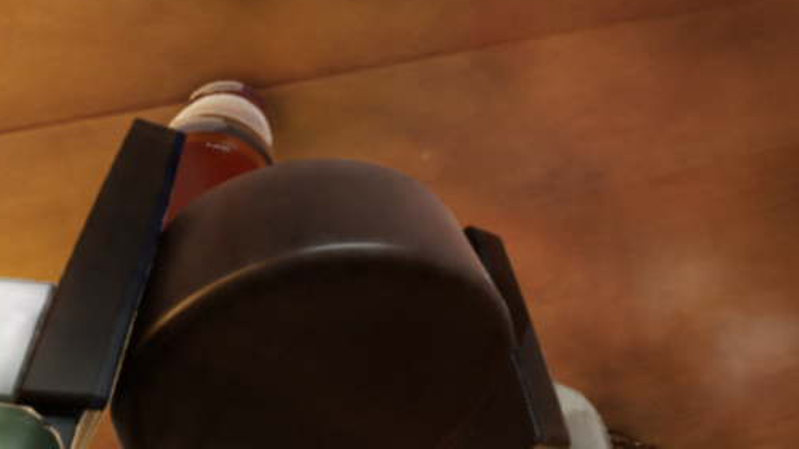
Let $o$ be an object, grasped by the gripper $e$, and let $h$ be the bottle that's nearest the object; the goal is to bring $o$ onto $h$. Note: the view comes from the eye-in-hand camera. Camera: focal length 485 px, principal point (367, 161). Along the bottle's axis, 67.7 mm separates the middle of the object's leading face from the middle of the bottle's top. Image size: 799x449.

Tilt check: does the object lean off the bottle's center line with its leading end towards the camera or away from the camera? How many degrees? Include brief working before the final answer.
If it were straight, the object would be seen about 33° from end-on
It's seen about 46° from end-on
Its rear end leans 46 - 33 = 13° away from the camera, so its leading end points towards the camera
Answer: 13° towards

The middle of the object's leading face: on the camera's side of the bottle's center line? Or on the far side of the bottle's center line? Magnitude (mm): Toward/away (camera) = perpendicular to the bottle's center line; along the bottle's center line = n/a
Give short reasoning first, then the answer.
Leading end at (312, 293), bottle at (202, 212)
Gap along the axis ≈ 67.7 mm
Pushed straight on, it lands at (292, 160)
Its miss has a component of 59.9 px towards the camera
Scale that way ≈ 3.27 px/mm
Offset = 59.9 / 3.27 = 18.3 mm
Answer: 18.3 mm to the camera's side

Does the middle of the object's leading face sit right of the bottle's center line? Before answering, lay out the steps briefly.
Leading end at (312, 293), bottle at (202, 212)
Gap along the axis ≈ 67.7 mm
Pushed straight on, it lands at (292, 160)
Its miss has a component of 83.9 px right
Scale that way ≈ 3.59 px/mm
Offset = 83.9 / 3.59 = 23.4 mm
Answer: Yes
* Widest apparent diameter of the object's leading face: 329 px
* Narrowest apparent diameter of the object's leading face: 235 px
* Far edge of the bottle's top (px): (196, 275)
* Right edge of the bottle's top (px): (274, 218)
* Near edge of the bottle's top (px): (207, 143)
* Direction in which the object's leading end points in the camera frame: [-0.21, -0.50, 0.84]
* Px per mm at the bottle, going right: 3.7
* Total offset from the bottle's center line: 29.7 mm
